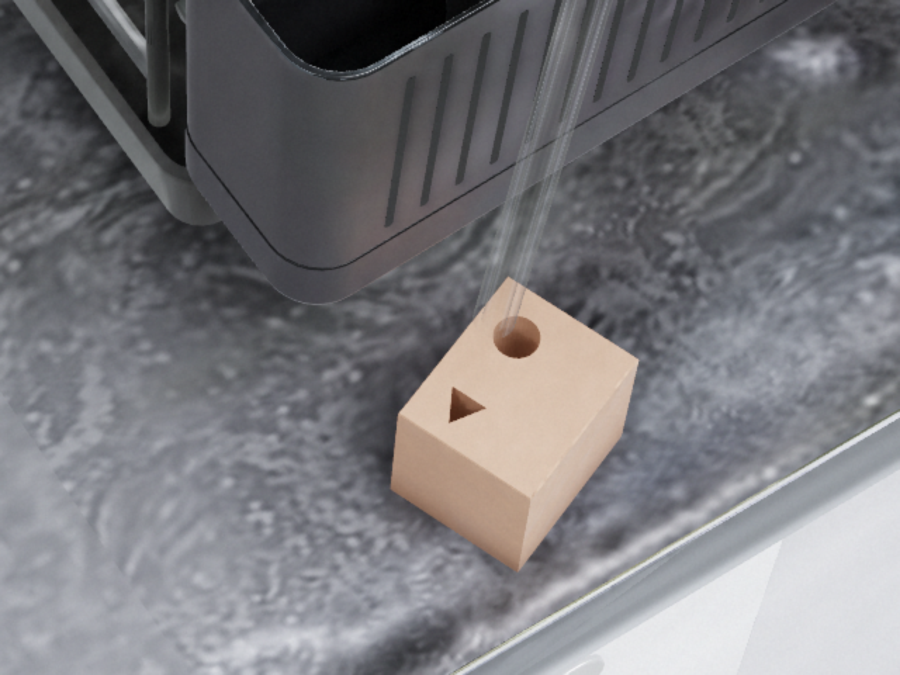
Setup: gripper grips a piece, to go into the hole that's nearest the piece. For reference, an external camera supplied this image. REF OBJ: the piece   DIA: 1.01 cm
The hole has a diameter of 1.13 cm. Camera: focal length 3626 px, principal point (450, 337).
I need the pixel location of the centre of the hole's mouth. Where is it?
(516, 337)
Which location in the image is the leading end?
(493, 320)
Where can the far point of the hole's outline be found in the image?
(519, 316)
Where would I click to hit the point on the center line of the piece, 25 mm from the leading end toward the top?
(511, 261)
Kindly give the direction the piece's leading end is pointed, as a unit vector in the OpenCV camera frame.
[-0.15, 0.54, 0.83]
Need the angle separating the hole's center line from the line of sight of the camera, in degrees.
28
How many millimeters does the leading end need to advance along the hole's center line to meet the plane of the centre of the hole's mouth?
2.9 mm
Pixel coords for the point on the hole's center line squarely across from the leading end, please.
(517, 331)
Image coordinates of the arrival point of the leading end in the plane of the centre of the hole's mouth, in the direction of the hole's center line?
(492, 326)
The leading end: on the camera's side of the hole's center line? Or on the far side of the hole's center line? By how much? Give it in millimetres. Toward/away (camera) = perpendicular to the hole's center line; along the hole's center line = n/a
1.9 mm to the far side
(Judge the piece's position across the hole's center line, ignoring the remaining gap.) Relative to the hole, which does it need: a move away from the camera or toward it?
toward
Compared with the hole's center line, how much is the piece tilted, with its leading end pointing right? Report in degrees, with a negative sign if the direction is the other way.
-4
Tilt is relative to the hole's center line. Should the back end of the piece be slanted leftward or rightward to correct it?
It should be slanted leftward.
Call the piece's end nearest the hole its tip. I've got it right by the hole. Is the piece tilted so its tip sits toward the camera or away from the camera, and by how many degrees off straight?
Tip toward the camera, 6°
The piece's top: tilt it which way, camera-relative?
Toward the camera.
